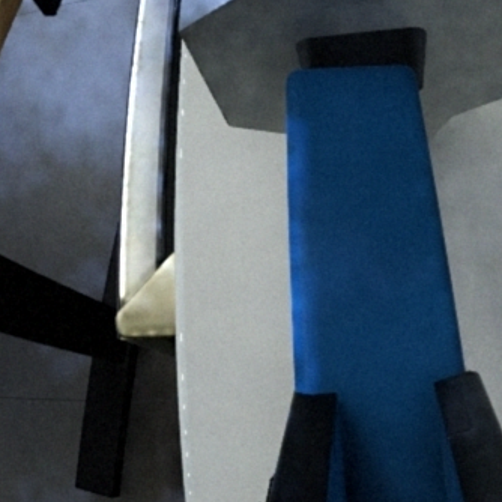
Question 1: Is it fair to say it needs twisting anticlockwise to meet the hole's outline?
Yes

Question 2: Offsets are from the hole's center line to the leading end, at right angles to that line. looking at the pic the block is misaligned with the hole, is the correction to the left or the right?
to the right

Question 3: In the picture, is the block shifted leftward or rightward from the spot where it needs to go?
It's shifted leftward.

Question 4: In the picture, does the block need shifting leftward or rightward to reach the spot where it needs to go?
It needs shifting rightward.

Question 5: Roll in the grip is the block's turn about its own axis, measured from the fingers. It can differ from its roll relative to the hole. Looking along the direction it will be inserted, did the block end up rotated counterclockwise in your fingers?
No

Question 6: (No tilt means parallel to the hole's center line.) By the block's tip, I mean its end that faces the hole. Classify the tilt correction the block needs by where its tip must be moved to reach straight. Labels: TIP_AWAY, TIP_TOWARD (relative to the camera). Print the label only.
TIP_TOWARD
